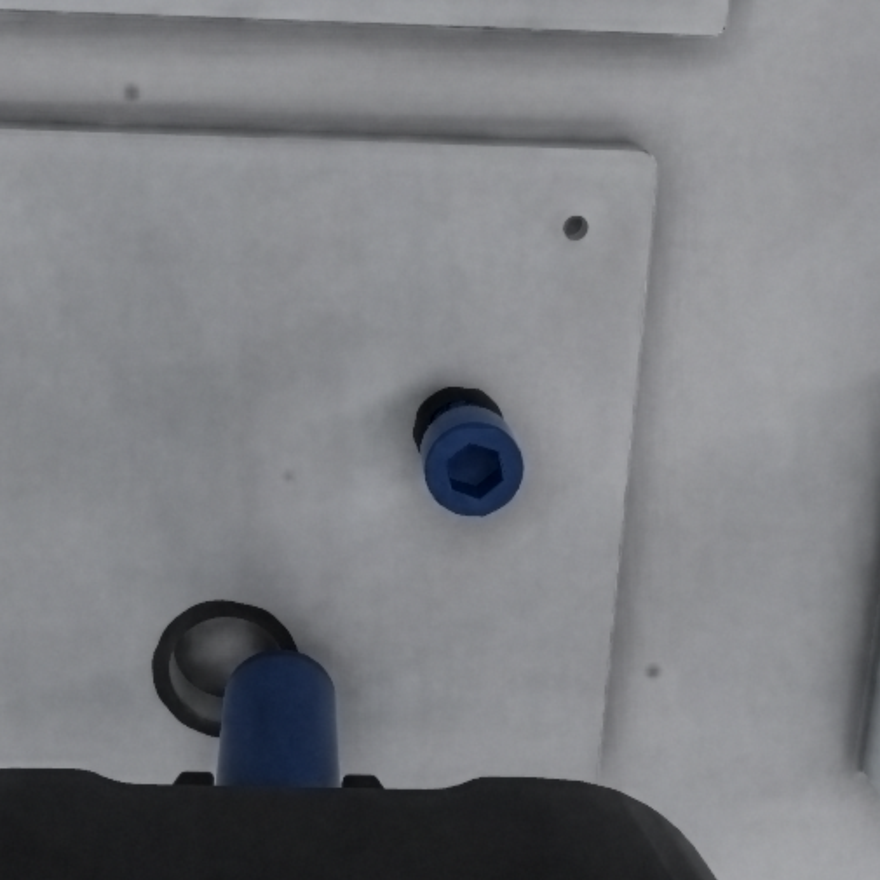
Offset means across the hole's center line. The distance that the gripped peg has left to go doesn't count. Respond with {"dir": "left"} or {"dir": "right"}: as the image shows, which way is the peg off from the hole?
{"dir": "right"}
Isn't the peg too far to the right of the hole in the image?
Yes
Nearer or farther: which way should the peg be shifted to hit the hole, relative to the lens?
Nearer
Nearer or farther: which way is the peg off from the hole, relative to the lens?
Farther
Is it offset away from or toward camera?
Away
